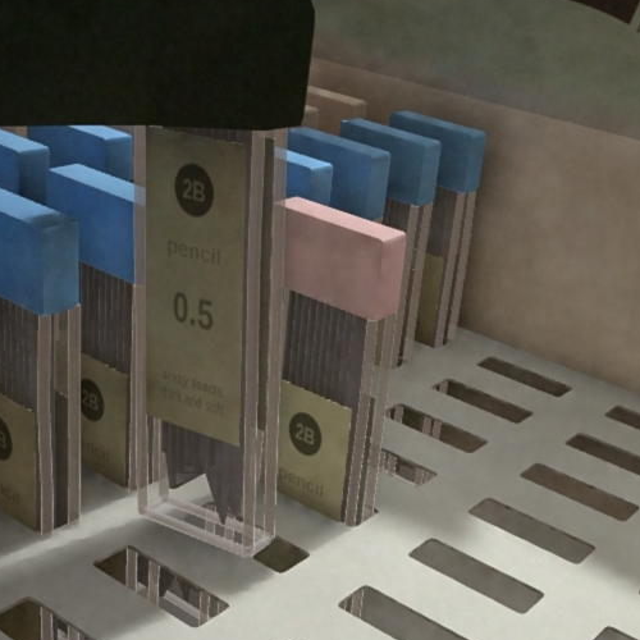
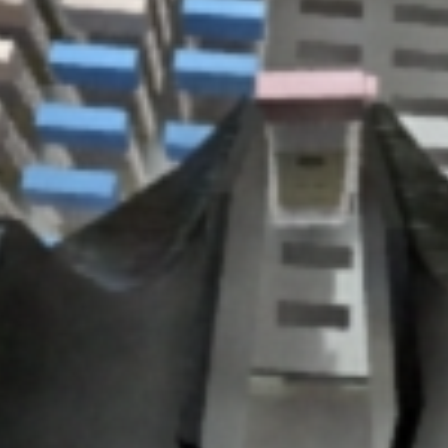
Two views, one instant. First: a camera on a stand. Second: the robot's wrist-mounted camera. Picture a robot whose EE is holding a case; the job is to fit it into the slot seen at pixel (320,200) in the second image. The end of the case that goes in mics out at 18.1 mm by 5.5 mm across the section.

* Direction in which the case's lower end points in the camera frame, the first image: [-0.08, 0.96, 0.28]
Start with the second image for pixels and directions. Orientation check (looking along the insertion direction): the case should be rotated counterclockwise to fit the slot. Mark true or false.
False
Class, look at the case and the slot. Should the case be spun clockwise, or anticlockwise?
clockwise
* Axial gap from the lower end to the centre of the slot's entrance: 2 mm
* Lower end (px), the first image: (204,527)
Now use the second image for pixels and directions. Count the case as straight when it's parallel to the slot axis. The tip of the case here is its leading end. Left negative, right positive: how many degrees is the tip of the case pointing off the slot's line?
4°
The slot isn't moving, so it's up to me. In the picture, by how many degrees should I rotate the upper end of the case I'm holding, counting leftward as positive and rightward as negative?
-4°
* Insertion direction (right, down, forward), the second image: [-0.07, 0.43, 0.90]
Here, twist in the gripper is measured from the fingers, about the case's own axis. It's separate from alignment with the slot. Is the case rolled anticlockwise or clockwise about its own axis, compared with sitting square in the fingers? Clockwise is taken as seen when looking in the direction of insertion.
Anticlockwise
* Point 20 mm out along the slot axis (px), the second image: (327,173)
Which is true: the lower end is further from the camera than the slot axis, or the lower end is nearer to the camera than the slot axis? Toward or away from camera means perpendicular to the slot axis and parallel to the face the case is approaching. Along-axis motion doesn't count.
Nearer
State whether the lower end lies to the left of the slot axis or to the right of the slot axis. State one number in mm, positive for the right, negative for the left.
-2
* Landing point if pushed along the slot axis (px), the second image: (309,218)
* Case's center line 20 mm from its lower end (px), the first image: (206,379)
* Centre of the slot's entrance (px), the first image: (244,535)
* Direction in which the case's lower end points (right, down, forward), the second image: [-0.01, 0.43, 0.90]
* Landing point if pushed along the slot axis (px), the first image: (203,543)
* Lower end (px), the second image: (309,215)
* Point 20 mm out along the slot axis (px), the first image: (256,394)
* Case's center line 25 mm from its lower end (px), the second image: (309,181)
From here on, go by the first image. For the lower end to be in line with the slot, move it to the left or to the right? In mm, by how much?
Right, 5 mm
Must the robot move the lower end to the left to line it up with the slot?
No
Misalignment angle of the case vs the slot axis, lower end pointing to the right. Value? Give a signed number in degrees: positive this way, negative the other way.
3
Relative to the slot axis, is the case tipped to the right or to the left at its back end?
Left
